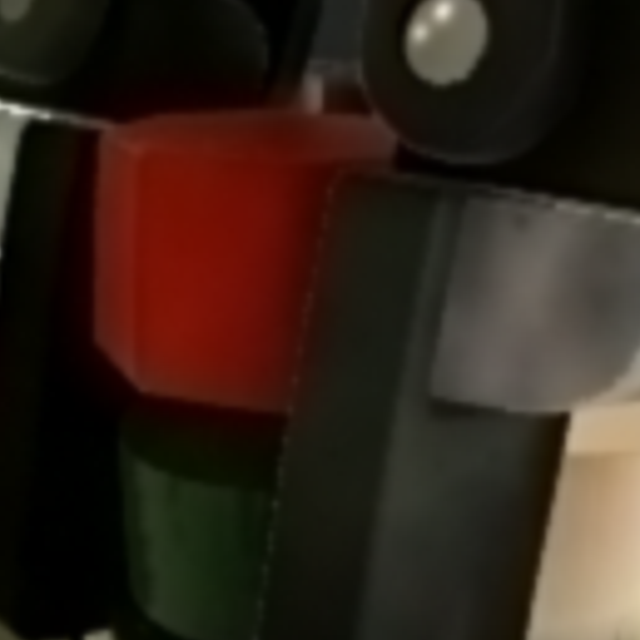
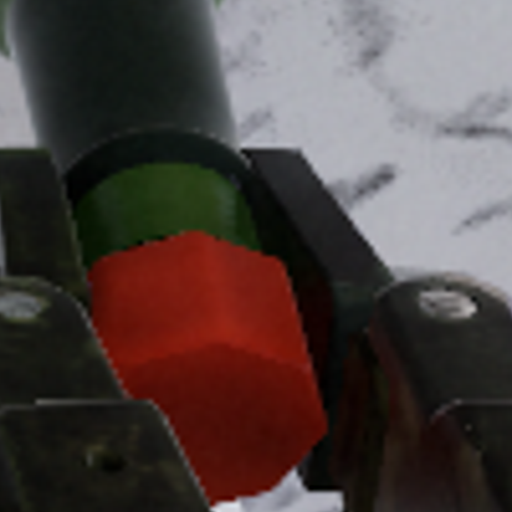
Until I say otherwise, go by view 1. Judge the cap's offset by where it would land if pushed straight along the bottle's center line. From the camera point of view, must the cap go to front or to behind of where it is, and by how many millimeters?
To front, 2 mm
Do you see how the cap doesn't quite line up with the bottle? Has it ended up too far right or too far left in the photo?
It's ended up too far right.
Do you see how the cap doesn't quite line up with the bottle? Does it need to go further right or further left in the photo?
It needs to go further left.
